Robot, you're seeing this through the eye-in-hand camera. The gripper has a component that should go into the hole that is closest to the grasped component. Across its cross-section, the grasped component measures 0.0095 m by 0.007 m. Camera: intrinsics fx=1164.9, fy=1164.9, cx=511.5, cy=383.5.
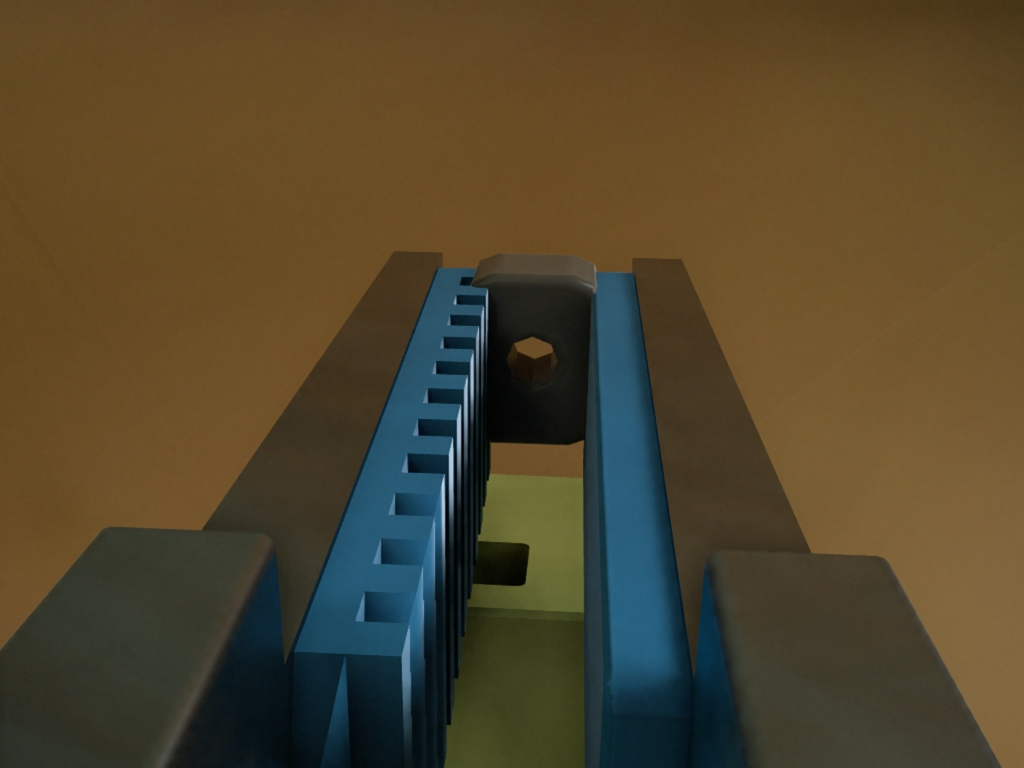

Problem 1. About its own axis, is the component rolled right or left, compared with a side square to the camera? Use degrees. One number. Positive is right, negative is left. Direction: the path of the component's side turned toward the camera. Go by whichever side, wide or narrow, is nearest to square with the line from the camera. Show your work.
Across its leading end, its midline runs from (470, 426) to (593, 430)
Square to the camera, that would run from (470, 426) to (593, 429)
So it's rolled about 2° left
Answer: -2
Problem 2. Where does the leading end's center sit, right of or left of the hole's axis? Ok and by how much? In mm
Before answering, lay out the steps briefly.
Leading end at (531, 428), hole at (459, 560)
Gap along the axis ≈ 10.7 mm
Pushed straight in, it lands at (527, 561)
Its miss has a component of 68.2 px right
Scale that way ≈ 13.08 px/mm
Offset = 68.2 / 13.08 = 5.2 mm
Answer: right, 5.2 mm
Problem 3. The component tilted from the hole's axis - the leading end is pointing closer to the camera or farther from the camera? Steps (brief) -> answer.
If it were straight, the component would be seen about 73° from end-on
It's seen about 68° from end-on
Its back end leans 73 - 68 = 5° closer to the camera, so its leading end points farther from the camera
Answer: farther
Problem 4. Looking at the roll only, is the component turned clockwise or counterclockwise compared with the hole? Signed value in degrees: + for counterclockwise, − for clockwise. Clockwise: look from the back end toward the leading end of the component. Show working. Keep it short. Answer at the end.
Across its leading end, its midline runs from (470, 426) to (593, 430)
Matched to the hole, that would run from (470, 425) to (593, 430)
So it's rolled about 0°
Answer: 0
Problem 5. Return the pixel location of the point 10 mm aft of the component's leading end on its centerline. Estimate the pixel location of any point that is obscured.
(534, 298)
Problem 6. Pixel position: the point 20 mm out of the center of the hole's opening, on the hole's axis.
(463, 303)
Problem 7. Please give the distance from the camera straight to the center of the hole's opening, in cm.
9.0 cm
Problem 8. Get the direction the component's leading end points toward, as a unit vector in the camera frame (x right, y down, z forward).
[-0.02, 0.94, 0.35]
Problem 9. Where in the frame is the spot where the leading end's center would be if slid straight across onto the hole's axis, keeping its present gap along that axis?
(461, 427)
